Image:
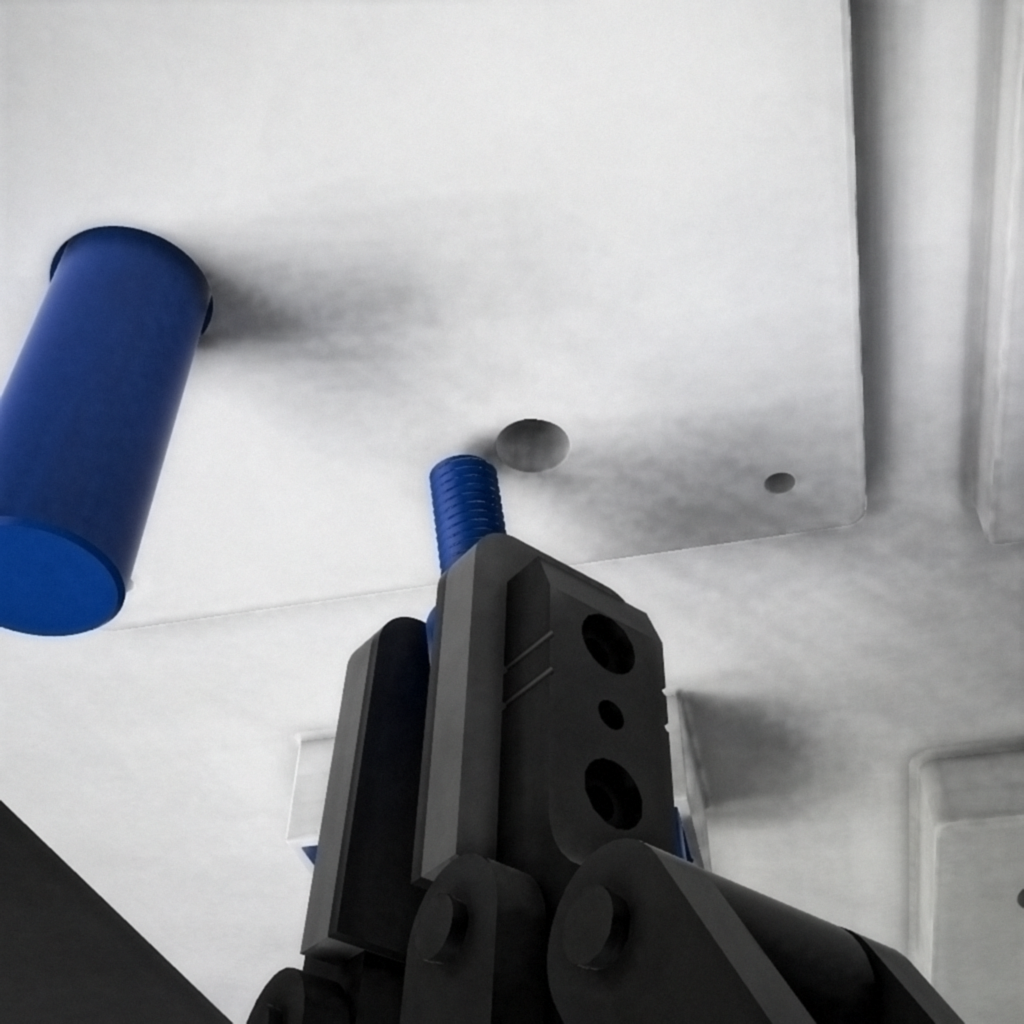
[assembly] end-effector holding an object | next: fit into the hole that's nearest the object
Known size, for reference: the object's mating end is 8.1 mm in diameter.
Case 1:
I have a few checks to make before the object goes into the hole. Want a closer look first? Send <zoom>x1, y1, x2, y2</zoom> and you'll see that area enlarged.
<zoom>310, 310, 650, 650</zoom>
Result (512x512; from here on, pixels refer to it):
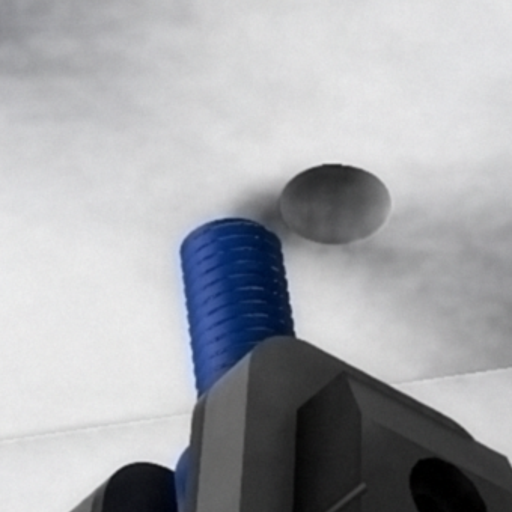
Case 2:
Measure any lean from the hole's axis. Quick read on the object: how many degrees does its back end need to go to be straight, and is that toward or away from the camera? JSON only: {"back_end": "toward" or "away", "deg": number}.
{"back_end": "toward", "deg": 6.5}
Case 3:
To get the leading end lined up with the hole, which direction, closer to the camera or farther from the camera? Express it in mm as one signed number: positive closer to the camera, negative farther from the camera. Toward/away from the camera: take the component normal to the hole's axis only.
0.3
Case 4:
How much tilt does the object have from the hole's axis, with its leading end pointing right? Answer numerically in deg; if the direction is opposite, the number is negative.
-8.3
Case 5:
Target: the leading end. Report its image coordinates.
(230, 247)
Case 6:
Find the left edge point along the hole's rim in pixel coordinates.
(280, 204)
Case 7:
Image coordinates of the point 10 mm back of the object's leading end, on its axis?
(244, 349)
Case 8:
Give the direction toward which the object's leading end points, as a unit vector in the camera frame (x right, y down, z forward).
[-0.13, -0.80, 0.59]
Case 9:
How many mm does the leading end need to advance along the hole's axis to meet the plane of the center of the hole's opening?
4.7 mm
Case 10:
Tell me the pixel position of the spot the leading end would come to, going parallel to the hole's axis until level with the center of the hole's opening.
(232, 206)
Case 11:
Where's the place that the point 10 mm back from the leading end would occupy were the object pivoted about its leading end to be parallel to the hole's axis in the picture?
(225, 340)
